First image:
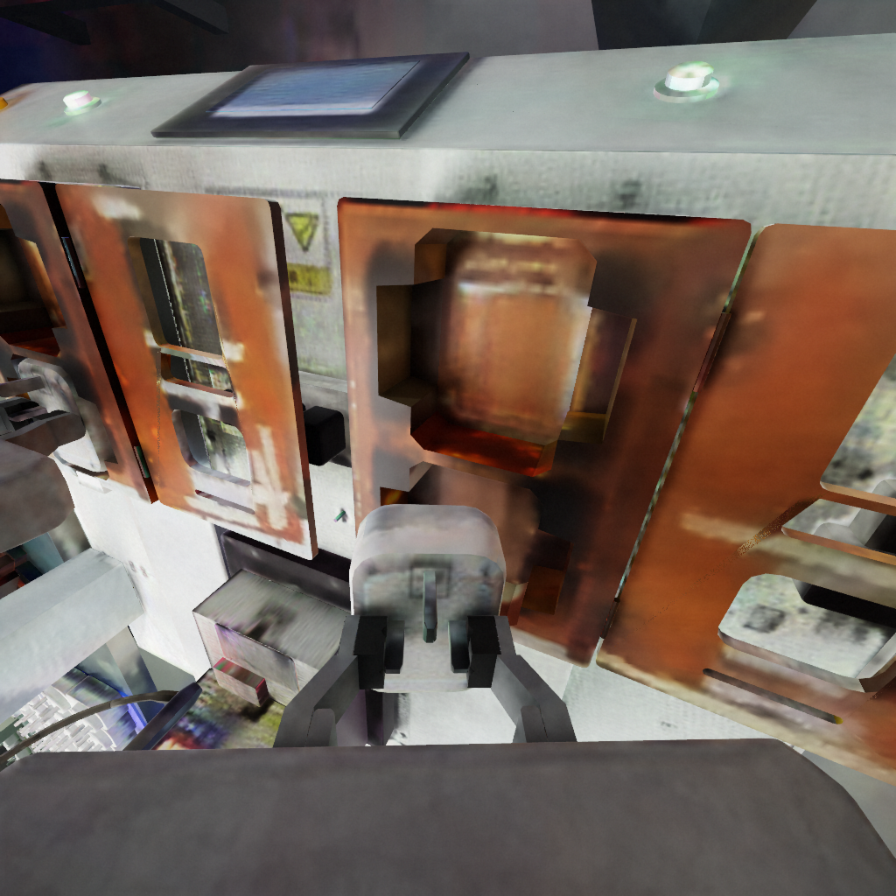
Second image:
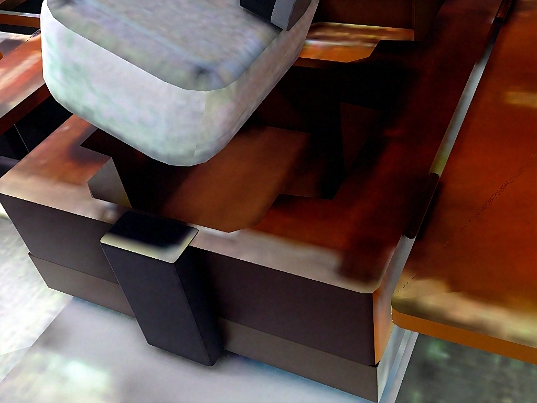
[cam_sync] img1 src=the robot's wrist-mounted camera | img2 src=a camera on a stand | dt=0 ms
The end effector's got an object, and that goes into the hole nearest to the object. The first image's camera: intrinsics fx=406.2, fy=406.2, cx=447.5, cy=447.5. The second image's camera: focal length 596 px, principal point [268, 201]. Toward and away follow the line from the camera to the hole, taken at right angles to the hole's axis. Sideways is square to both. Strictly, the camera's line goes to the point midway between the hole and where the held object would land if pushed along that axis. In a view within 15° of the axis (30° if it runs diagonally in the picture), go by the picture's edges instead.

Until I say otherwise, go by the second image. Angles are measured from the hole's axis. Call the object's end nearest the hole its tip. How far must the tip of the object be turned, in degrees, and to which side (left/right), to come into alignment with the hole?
20 degrees, right
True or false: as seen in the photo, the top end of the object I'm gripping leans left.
False
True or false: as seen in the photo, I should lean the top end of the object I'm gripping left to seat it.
True
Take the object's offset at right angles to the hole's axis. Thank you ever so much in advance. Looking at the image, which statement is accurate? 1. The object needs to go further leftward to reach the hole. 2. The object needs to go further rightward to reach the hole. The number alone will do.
2
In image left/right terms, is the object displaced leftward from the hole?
Yes
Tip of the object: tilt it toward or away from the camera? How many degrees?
Toward, 15°
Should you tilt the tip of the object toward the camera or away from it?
toward
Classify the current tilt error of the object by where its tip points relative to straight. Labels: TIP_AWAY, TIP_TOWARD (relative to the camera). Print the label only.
TIP_AWAY
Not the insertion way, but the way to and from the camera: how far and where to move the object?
6.1 mm closer to the camera
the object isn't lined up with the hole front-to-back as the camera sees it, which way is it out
back, away from the camera
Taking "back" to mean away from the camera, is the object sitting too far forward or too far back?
too far back
